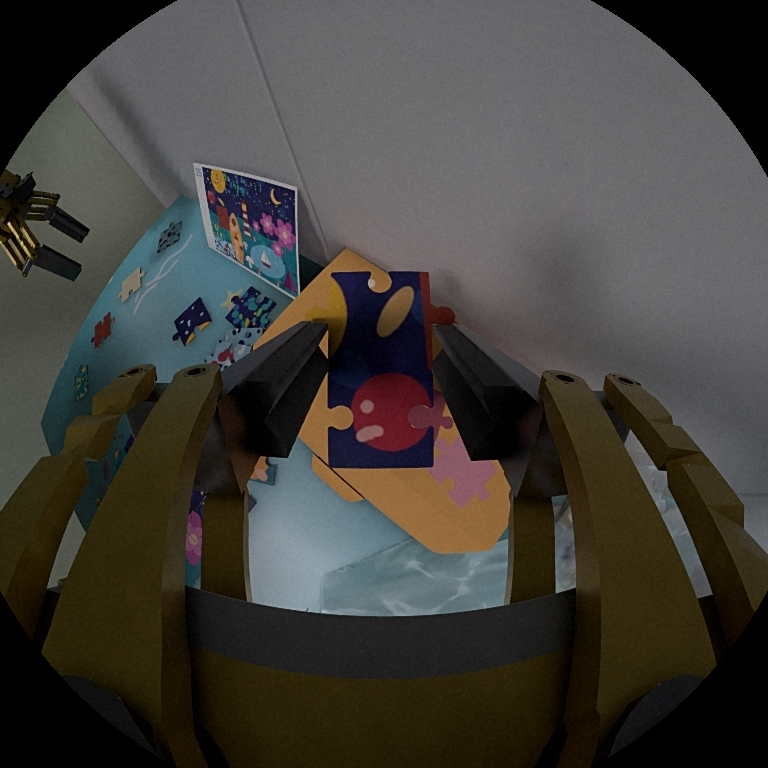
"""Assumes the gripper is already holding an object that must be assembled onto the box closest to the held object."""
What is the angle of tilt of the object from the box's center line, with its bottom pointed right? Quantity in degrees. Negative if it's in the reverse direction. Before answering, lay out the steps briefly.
Bottom at (380, 366)
10 mm back along its center line: (380, 363)
If it were straight, that would be at (378, 359)
The difference has a component of 1.7 px right
At about 2.47 px/mm, that's 1.7 / 2.47 = 0.7 mm
Its back end leans asin(0.7 / 10) = 4° that way, so its bottom points left
Answer: -4
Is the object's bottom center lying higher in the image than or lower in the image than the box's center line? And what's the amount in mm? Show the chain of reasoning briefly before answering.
Bottom at (380, 366), box at (414, 384)
Gap along the axis ≈ 73.0 mm
Pushed straight on, it lands at (388, 395)
Its miss has a component of 11.0 px toward the bottom of the picture
Scale that way ≈ 1.46 px/mm
Offset = 11.0 / 1.46 = 7.5 mm
Answer: Lower, 7.5 mm
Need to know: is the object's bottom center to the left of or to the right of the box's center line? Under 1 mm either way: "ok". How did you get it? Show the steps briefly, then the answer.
Bottom at (380, 366), box at (414, 384)
Gap along the axis ≈ 73.0 mm
Pushed straight on, it lands at (388, 395)
Its miss has a component of 26.0 px left
Scale that way ≈ 1.48 px/mm
Offset = 26.0 / 1.48 = 17.6 mm
Answer: Left
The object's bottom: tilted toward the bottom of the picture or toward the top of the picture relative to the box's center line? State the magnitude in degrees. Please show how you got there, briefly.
Bottom at (380, 366)
10 mm back along its center line: (380, 363)
If it were straight, that would be at (378, 359)
The difference has a component of 3.4 px toward the bottom of the picture
At about 2.37 px/mm, that's 3.4 / 2.37 = 1.4 mm
Its back end leans asin(1.4 / 10) = 8° that way, so its bottom points toward the top of the picture
Answer: Up, 8 degrees
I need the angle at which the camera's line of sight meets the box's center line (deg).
12 degrees
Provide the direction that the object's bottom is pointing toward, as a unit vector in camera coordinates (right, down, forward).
[-0.01, 0.07, 1.00]
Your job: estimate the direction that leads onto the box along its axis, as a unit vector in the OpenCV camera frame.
[0.06, 0.21, 0.97]
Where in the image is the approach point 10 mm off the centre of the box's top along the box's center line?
(414, 381)
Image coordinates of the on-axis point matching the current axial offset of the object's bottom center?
(419, 349)
